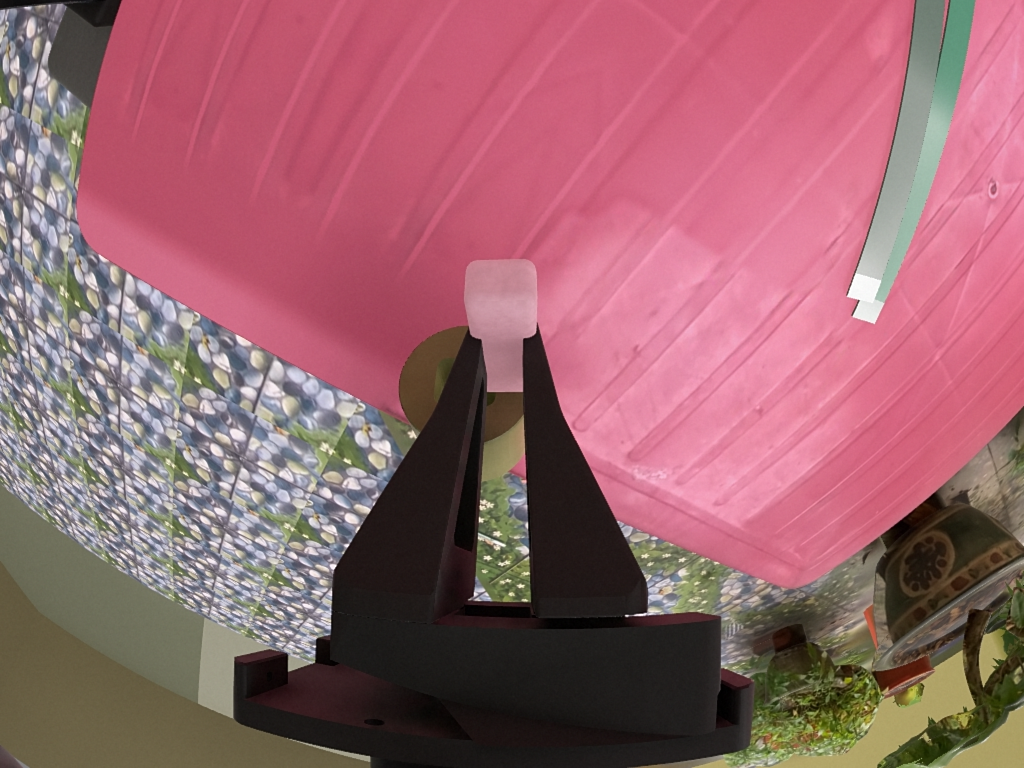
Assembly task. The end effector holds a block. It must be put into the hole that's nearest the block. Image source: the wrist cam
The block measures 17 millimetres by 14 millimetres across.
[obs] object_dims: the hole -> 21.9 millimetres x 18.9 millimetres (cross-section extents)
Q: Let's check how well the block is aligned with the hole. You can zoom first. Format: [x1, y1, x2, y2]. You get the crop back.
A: [390, 240, 650, 500]
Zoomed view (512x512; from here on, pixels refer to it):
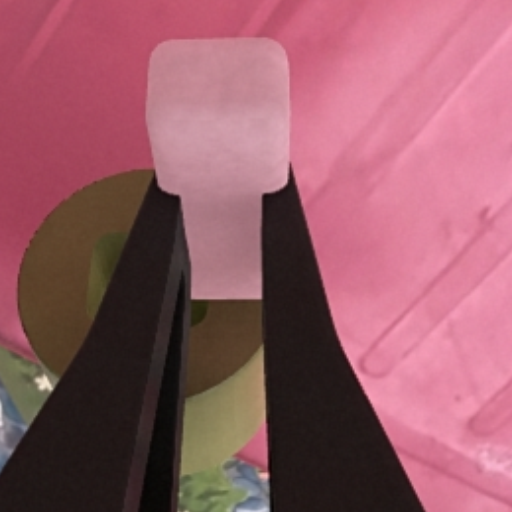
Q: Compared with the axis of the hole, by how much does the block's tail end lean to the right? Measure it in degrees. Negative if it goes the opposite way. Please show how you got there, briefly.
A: Leading end at (231, 266)
50 mm back along its center line: (216, 73)
If it were straight, that would be at (226, 64)
The difference has a component of 11.0 px to the left
At about 8.52 px/mm, that's 11.0 / 8.52 = 1.3 mm
Its tail end leans asin(1.3 / 50) = 1° that way, so its leading end points to the right
So: -1
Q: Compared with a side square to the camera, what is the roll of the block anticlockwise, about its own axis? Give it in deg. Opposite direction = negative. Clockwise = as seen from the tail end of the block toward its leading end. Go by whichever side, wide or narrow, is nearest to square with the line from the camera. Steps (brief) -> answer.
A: Across its leading end, its midline runs from (182, 266) to (280, 265)
Square to the camera, that would run from (182, 269) to (280, 262)
So it's rolled about 4° clockwise
So: -4
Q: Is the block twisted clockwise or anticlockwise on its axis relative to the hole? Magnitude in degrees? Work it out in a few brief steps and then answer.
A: Across its leading end, its midline runs from (182, 266) to (280, 265)
Matched to the hole, that would run from (182, 264) to (280, 267)
So it's rolled about 2° anticlockwise
So: 2° anticlockwise
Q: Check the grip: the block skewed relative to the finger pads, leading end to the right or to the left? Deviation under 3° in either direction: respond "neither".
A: neither
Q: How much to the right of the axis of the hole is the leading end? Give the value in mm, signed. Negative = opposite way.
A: 14.2
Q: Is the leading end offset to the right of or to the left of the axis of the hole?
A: Right
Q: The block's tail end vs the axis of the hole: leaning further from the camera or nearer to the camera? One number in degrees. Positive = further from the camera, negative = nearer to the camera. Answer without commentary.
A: -1
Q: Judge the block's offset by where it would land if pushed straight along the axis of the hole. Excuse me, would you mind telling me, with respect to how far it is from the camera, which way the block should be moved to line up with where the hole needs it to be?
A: Farther from the camera
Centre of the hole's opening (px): (149, 278)
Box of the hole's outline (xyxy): [86, 232, 210, 328]
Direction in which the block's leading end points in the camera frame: [0.03, 0.43, 0.90]
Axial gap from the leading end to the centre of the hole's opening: 14.8 mm
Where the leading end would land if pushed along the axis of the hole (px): (232, 305)
